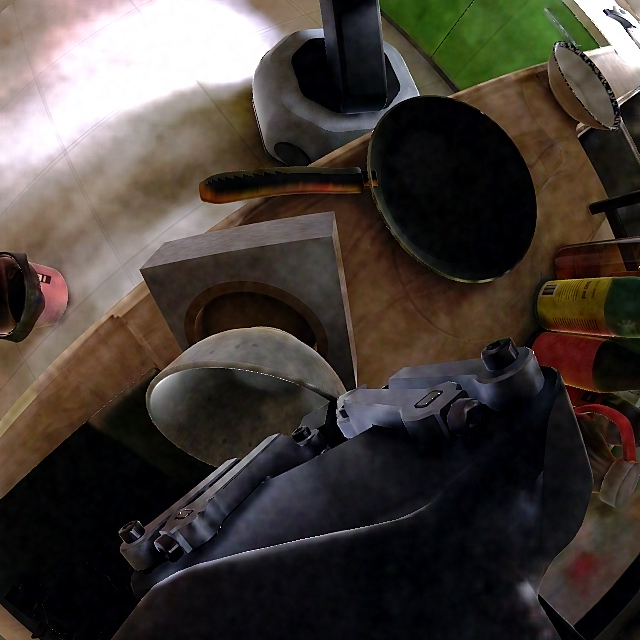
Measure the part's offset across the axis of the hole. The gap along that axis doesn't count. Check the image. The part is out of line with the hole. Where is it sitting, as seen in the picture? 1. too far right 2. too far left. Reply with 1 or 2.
1

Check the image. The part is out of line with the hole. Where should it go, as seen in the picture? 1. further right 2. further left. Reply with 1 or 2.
2

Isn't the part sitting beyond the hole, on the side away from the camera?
No

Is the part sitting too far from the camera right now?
No

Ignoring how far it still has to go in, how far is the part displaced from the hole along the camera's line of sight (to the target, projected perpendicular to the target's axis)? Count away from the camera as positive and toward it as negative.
-16.5 mm

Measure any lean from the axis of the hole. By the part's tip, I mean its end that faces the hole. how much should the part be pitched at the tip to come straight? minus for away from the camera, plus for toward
-1.5°
